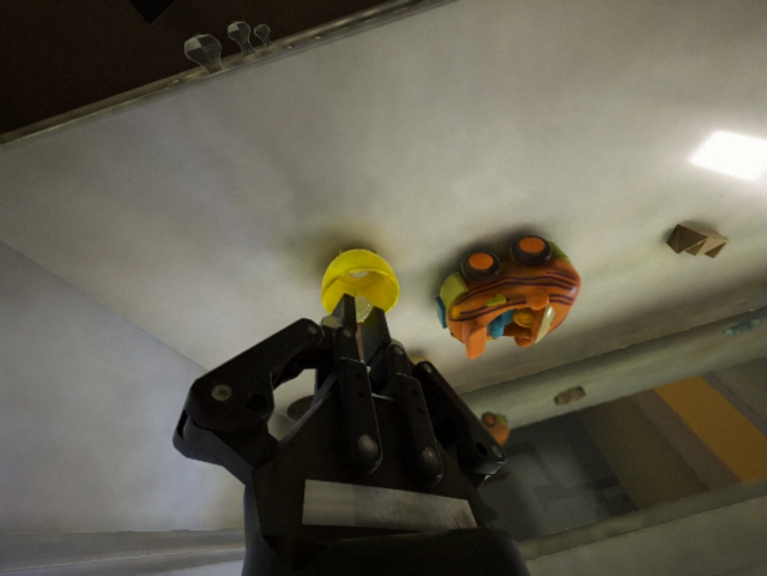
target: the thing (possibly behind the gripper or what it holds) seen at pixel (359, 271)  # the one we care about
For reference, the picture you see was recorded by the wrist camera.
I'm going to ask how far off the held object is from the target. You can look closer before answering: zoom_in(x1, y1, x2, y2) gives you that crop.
zoom_in(290, 240, 410, 360)
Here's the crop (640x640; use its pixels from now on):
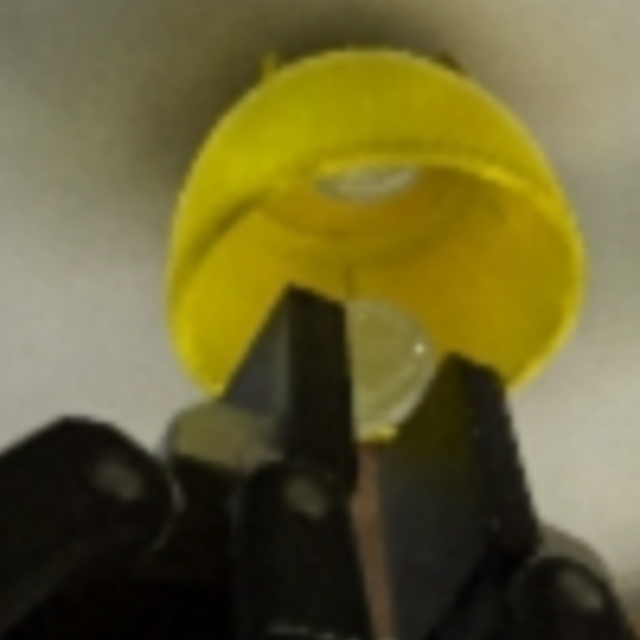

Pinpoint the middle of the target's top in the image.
(368, 169)

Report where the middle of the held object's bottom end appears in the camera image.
(357, 358)

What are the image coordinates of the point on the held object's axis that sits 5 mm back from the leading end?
(360, 380)

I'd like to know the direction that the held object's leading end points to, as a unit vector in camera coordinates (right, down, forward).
[-0.16, -0.50, 0.85]

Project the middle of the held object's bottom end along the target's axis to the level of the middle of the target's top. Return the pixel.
(327, 175)

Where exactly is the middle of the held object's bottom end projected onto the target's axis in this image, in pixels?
(404, 350)

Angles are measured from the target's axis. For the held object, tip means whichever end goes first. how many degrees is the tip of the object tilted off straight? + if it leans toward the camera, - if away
-15°

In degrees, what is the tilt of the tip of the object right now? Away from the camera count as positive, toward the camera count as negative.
+15°
